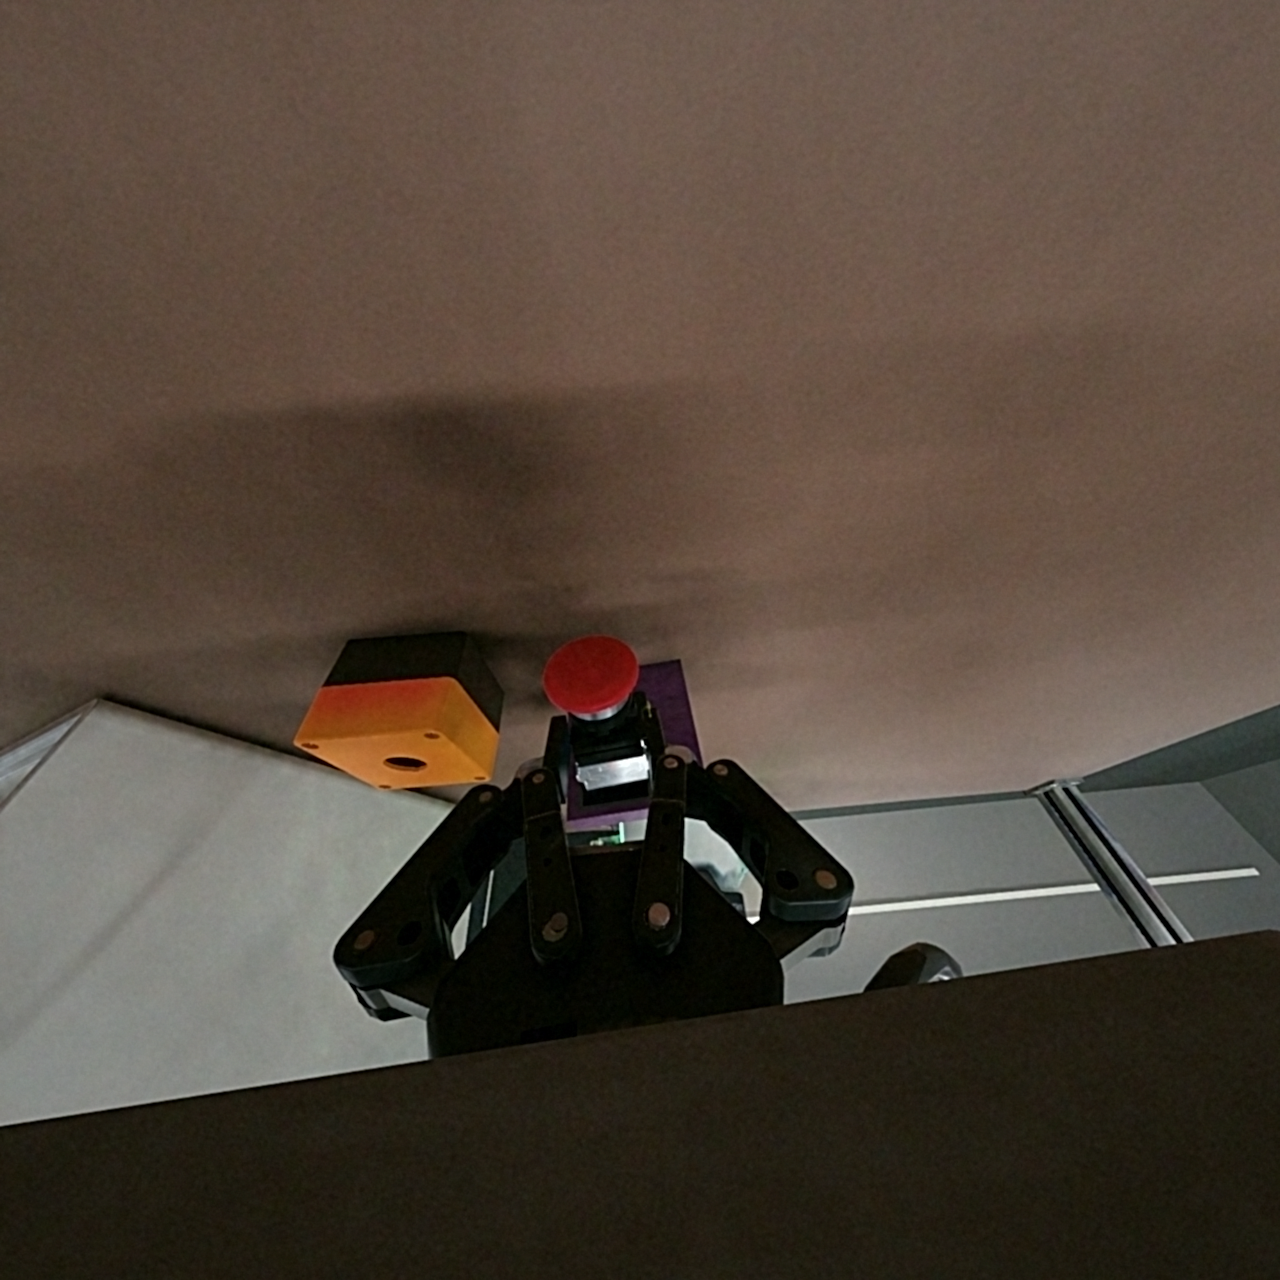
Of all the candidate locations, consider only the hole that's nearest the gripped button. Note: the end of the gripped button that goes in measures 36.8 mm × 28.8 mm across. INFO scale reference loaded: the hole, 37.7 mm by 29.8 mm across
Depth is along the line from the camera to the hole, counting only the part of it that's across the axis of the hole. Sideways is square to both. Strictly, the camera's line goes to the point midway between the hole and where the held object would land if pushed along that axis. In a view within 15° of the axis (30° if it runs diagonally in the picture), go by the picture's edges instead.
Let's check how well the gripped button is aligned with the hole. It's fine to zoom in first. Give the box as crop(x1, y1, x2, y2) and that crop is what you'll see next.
crop(490, 640, 720, 870)
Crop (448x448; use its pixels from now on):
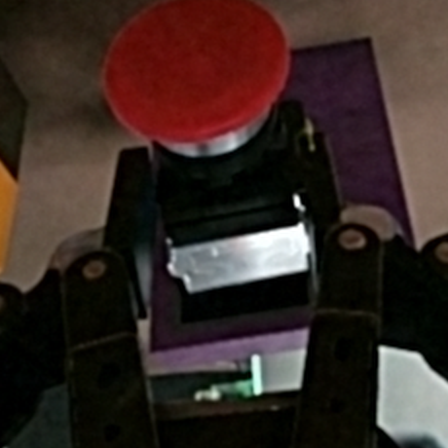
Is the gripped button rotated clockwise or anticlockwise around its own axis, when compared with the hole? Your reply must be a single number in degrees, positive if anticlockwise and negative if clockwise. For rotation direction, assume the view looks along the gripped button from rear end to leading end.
3
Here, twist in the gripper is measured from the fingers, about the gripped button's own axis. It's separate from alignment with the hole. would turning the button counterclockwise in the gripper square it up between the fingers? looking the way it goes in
no
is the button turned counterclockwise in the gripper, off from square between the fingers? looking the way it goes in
yes
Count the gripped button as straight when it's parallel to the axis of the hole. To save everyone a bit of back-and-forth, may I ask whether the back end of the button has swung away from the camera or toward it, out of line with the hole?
Away
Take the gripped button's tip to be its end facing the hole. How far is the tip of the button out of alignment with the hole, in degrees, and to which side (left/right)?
7 degrees, left
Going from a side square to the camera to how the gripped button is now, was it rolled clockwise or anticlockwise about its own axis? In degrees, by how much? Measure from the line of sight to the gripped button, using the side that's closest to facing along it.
Clockwise, 8°
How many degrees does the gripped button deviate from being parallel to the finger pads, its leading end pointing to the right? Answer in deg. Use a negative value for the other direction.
5
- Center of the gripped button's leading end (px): (244, 235)
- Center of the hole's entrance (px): (241, 262)
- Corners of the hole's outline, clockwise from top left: (179, 224), (297, 205), (309, 304), (180, 324)
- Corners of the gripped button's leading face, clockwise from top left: (185, 201), (292, 181), (308, 273), (190, 296)
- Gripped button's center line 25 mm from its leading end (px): (231, 188)
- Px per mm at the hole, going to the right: 3.4
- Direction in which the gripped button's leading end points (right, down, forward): [0.09, 0.71, 0.70]
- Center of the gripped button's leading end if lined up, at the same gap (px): (228, 240)
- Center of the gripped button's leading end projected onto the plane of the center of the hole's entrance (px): (256, 257)
